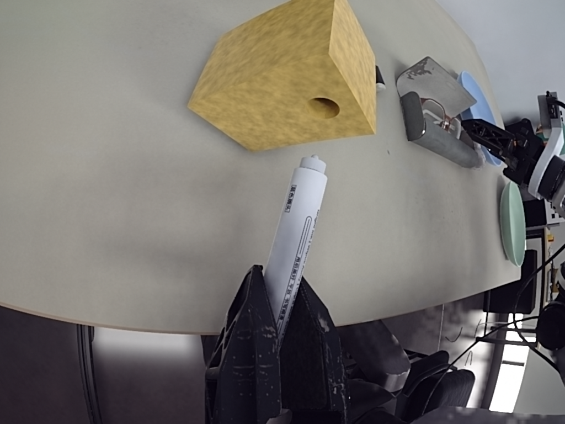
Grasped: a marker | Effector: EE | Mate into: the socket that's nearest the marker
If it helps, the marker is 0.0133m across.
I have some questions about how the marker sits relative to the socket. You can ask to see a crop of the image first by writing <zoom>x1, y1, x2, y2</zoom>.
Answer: <zoom>200, 60, 440, 300</zoom>
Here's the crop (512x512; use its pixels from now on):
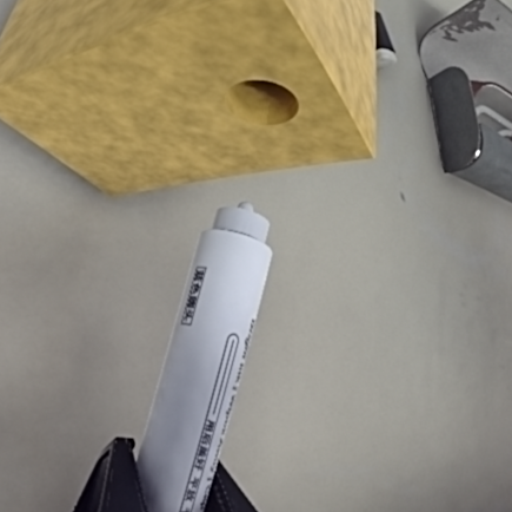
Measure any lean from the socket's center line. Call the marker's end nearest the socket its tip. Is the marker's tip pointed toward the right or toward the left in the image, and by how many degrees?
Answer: Toward the right, 6°
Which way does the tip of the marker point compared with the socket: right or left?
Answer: Right
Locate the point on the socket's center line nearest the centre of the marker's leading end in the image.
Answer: [246, 209]
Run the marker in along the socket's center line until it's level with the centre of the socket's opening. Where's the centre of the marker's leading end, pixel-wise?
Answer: [262, 94]
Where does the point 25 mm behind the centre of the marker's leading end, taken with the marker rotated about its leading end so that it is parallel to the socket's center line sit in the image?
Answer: [226, 335]
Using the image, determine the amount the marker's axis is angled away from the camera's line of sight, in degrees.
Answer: 70
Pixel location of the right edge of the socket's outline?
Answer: [298, 109]
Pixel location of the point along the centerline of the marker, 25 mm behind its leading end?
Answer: [211, 335]
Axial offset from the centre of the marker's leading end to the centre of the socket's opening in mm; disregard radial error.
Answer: 25.1 mm
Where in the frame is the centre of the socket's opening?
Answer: [261, 103]
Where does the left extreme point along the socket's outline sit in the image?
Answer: [224, 98]
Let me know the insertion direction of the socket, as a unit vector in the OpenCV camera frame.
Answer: [0.18, -0.95, 0.24]
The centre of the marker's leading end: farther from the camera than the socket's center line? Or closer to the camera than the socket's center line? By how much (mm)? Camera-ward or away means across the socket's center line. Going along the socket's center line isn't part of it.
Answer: 3.1 mm closer
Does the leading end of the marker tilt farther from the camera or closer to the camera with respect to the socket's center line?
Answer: Closer
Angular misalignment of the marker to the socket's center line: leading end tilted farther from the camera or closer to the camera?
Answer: Closer
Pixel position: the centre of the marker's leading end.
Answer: [247, 201]
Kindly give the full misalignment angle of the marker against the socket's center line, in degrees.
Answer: 9
